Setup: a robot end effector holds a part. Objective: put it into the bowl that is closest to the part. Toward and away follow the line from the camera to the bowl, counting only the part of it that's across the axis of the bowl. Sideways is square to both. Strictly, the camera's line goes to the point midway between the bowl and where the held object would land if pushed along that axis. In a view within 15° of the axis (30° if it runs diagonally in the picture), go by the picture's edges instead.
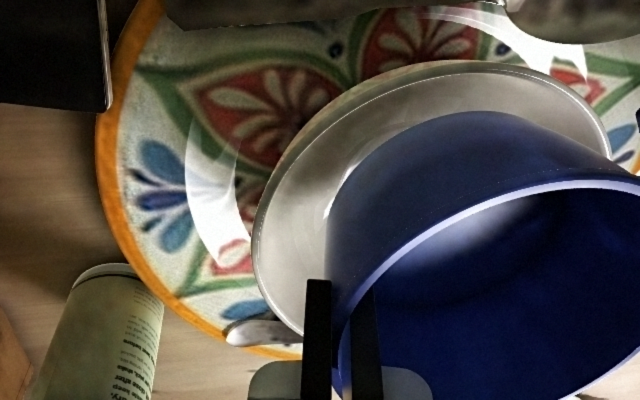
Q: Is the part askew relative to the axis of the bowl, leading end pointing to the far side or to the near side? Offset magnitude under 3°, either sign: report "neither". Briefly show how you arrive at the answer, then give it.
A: If it were straight, the part would be seen about 45° from end-on
It's seen about 46° from end-on
Its tail end leans 46 - 45 = 1° to the far side, so its leading end points to the near side
=> neither
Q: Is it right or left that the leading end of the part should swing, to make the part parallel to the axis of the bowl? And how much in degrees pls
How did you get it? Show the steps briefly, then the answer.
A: Leading end at (446, 223)
50 mm back along its center line: (509, 331)
If it were straight, that would be at (511, 329)
The difference has a component of 3.4 px left
At about 3.53 px/mm, that's 3.4 / 3.53 = 1.0 mm
Its tail end leans asin(1.0 / 50) = 1° that way, so its leading end points right
=> 1° left
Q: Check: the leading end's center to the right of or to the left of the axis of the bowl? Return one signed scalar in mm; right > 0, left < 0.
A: +8.2
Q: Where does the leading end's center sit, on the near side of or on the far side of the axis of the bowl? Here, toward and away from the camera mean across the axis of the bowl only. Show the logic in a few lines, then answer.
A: Leading end at (446, 223), bowl at (433, 242)
Gap along the axis ≈ 2.7 mm
Pushed straight in, it lands at (444, 218)
Its miss has a component of 16.0 px to the near side
Scale that way ≈ 1.83 px/mm
Offset = 16.0 / 1.83 = 8.7 mm
=> Near side
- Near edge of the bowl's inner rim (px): (352, 109)
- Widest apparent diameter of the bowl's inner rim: 360 px
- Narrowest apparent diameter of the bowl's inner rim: 253 px
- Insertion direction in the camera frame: [-0.16, -0.57, 0.80]
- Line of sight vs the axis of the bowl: 47°
